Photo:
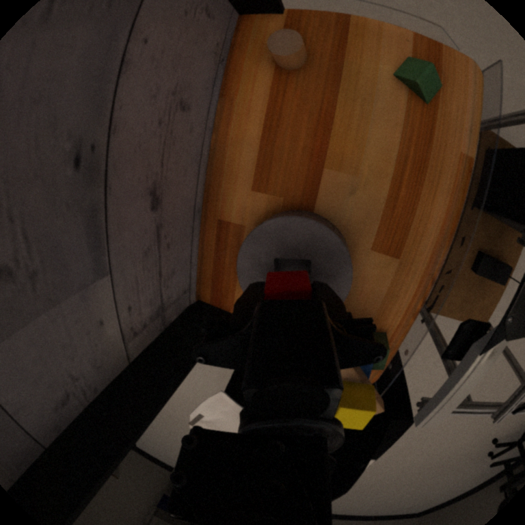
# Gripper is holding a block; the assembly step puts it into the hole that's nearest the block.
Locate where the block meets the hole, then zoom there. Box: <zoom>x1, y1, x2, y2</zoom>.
<zoom>240, 250, 340, 350</zoom>
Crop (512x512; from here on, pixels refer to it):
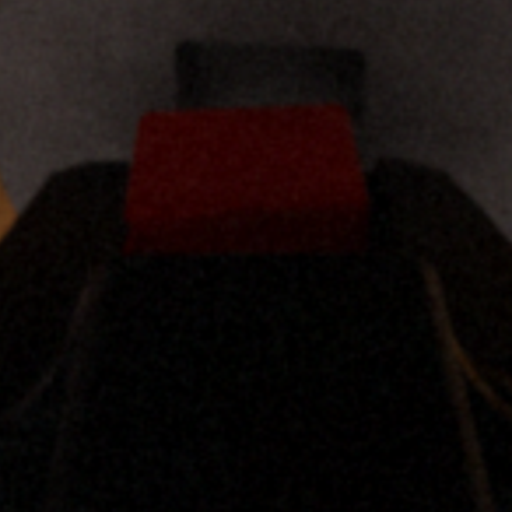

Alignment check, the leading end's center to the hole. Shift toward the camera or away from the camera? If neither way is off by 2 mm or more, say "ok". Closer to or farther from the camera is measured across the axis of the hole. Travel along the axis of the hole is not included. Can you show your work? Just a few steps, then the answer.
Leading end at x=247, y=193, hole at x=269, y=130
Gap along the axis ≈ 21.8 mm
Pushed straight in, it lands at x=271, y=133
Its miss has a component of 1.7 px away from the camera
Scale that way ≈ 5.53 px/mm
Offset = 1.7 / 5.53 = 0.3 mm
Final answer: ok

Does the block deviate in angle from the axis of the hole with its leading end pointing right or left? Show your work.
Leading end at x=247, y=193
10 mm back along its center line: x=247, y=229
If it were straight, that would be at x=234, y=226
The difference has a component of 13.5 px right
At about 7.15 px/mm, that's 13.5 / 7.15 = 1.9 mm
Its rear end leans asin(1.9 / 10) = 11° that way, so its leading end points left
Final answer: Left

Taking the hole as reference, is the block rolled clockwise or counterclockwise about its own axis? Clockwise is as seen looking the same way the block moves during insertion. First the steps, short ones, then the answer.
Across its leading end, its midline runs from x=147, y=198 to x=347, y=189
Matched to the hole, that would run from x=147, y=195 to x=347, y=192
So it's rolled about 2° counterclockwise
Final answer: Counterclockwise

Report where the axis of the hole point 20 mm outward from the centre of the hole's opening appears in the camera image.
x=248, y=186
